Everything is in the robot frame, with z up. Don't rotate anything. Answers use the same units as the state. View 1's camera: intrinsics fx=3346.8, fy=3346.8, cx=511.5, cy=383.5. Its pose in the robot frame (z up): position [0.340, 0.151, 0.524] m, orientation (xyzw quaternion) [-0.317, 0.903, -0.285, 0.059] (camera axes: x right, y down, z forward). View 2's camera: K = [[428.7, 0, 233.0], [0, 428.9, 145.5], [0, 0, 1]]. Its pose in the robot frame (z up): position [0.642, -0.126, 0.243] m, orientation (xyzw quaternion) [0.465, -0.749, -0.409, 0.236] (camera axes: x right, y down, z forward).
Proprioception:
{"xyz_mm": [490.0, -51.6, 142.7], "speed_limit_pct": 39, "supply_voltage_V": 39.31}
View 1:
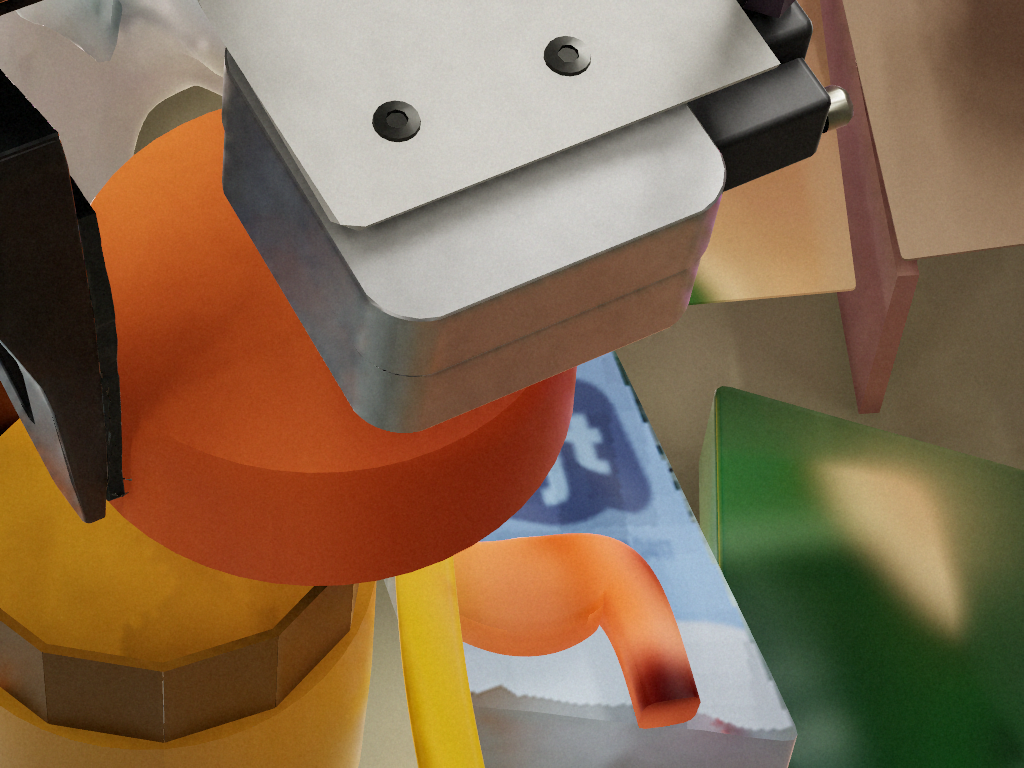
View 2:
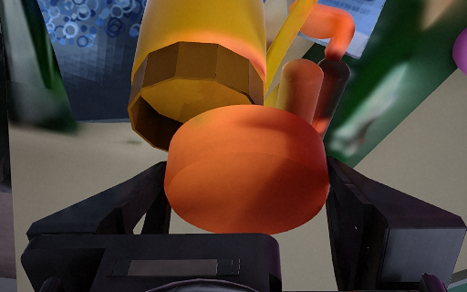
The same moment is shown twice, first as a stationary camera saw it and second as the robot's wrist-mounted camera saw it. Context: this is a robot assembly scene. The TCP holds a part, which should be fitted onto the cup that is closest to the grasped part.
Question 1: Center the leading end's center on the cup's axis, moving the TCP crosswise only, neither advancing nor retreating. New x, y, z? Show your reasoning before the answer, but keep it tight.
Now at [490.0, -51.6, 142.7]
Move by [14.9, 19.2, 0.0]
x: 490.0 + 14.9 = 504.9
y: -51.6 + 19.2 = -32.4
z: 142.7 + 0.0 = 142.7
=> [504.9, -32.4, 142.7]

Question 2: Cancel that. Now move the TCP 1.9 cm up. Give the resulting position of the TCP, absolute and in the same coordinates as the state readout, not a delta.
[490.0, -51.6, 161.7]
